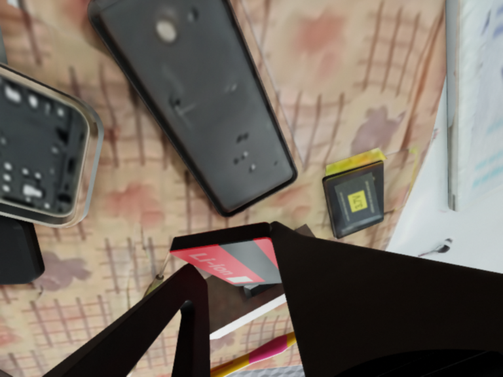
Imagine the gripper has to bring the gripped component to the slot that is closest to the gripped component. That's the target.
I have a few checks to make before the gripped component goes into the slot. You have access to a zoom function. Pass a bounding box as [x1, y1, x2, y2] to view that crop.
[170, 200, 320, 350]
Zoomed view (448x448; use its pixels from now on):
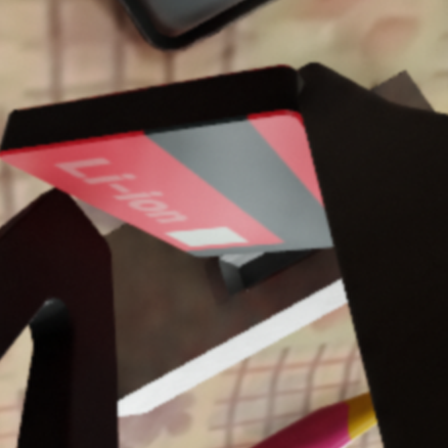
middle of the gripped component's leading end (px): (286, 234)
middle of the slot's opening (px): (306, 231)
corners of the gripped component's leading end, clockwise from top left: (198, 226), (380, 209), (385, 243), (197, 257)
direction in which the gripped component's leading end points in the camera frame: [0.34, 0.59, 0.74]
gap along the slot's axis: 7.8 mm
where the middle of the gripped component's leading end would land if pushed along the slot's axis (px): (295, 241)
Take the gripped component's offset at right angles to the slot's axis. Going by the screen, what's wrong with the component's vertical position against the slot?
It's low
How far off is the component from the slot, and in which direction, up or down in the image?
1.7 mm down
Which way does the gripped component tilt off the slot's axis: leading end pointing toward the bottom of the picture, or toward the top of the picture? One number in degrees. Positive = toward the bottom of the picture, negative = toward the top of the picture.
2.1
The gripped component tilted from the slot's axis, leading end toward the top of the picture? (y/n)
no
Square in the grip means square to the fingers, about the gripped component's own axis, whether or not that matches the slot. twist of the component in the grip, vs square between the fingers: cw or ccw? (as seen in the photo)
cw
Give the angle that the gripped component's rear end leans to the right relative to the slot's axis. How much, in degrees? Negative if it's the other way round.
-1.2
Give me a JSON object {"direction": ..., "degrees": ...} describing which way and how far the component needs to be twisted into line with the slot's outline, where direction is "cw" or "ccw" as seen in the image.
{"direction": "ccw", "degrees": 21.9}
